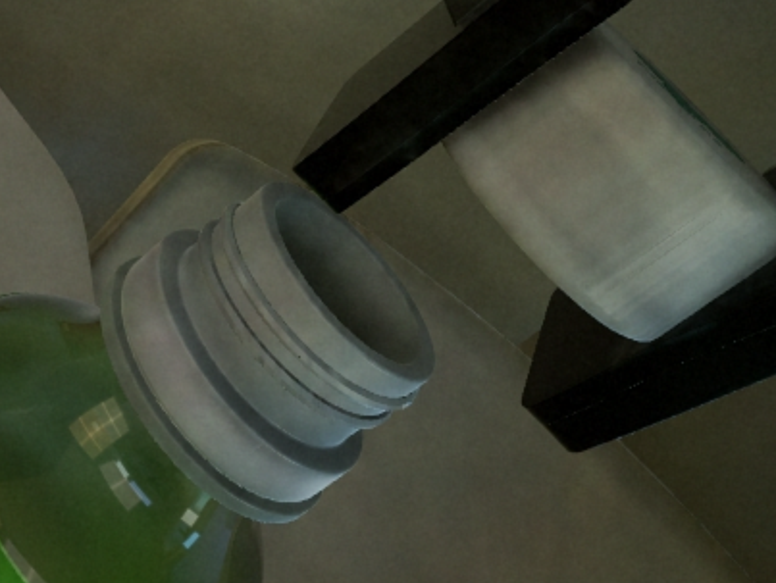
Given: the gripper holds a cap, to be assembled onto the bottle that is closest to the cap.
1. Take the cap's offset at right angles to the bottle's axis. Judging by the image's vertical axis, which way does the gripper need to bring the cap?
Up
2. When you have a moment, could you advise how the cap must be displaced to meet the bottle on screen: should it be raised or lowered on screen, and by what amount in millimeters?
Raised, 6.4 mm
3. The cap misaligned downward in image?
Yes
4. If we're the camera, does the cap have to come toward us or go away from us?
toward us
